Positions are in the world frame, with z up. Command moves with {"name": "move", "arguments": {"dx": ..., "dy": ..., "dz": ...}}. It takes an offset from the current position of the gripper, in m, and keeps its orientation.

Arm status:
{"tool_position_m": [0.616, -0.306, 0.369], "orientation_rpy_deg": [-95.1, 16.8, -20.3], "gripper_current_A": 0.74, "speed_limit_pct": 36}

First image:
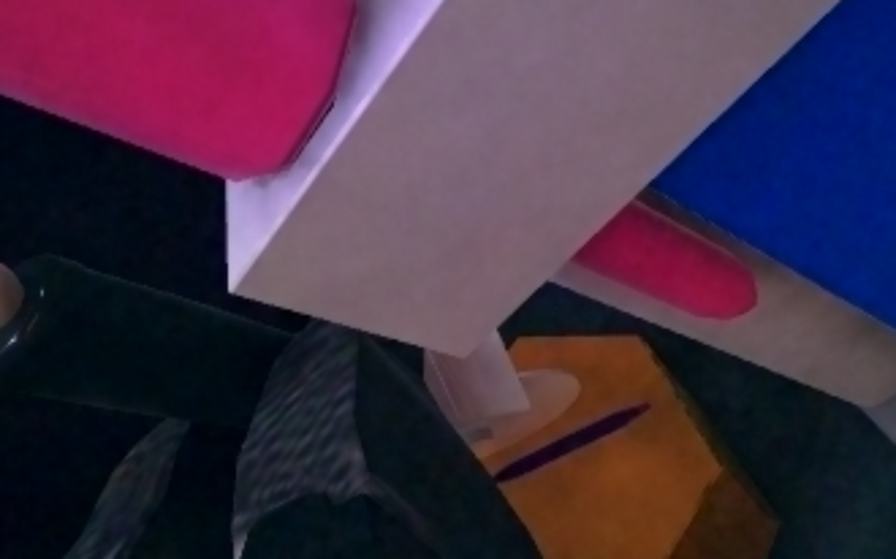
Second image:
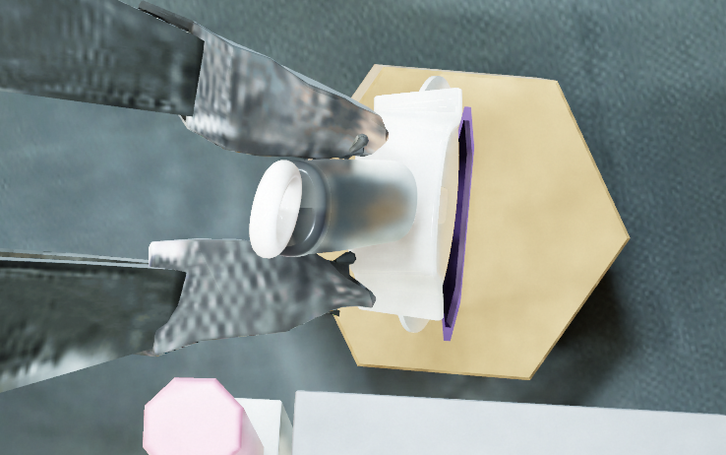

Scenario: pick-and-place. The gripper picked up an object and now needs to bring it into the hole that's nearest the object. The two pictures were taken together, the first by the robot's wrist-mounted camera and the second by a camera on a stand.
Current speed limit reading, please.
36%

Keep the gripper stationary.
{"name": "move", "arguments": {"dx": 0.000, "dy": 0.000, "dz": 0.000}}
